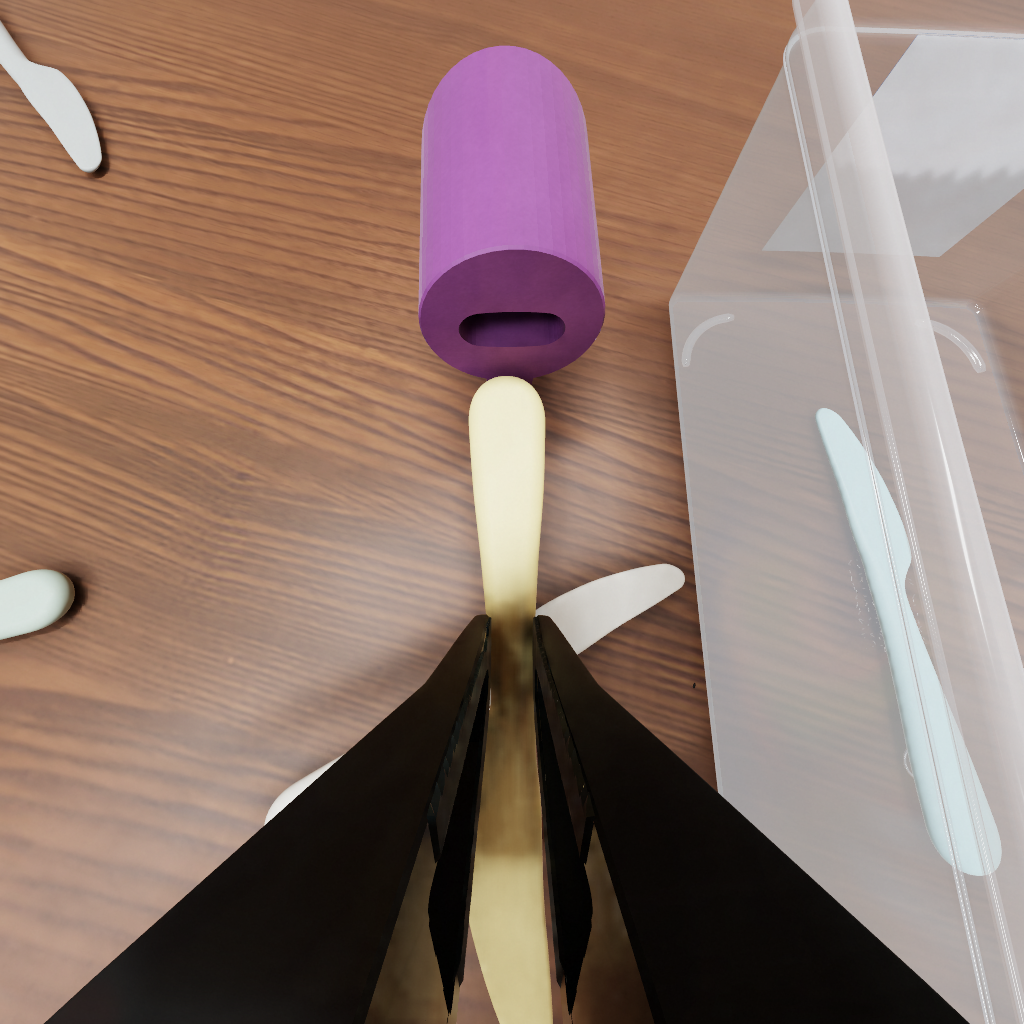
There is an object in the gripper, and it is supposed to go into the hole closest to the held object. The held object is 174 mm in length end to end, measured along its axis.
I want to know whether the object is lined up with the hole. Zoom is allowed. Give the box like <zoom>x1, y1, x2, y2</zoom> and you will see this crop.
<zoom>290, 240, 690, 640</zoom>
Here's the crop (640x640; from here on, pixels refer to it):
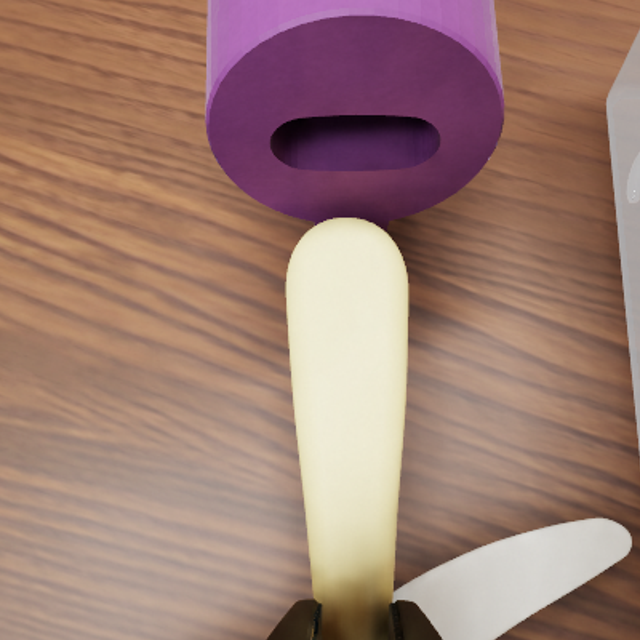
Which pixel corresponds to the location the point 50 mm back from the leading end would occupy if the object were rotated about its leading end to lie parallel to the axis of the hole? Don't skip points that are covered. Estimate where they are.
(355, 487)
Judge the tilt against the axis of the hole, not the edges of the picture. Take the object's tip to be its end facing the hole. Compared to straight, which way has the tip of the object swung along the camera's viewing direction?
Toward the camera
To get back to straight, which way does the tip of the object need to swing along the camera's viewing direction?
Away from the camera
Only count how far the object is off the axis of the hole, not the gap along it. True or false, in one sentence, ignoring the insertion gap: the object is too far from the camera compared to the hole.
True, it is too far from the camera.
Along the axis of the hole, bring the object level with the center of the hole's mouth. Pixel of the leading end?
(344, 209)
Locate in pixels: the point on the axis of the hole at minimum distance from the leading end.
(356, 157)
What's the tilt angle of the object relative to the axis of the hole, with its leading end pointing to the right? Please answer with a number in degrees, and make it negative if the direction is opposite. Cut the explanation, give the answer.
1
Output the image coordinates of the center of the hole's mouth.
(355, 144)
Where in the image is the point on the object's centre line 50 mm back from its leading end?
(352, 489)
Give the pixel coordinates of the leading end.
(345, 220)
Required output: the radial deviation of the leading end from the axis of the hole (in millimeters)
17.4 mm
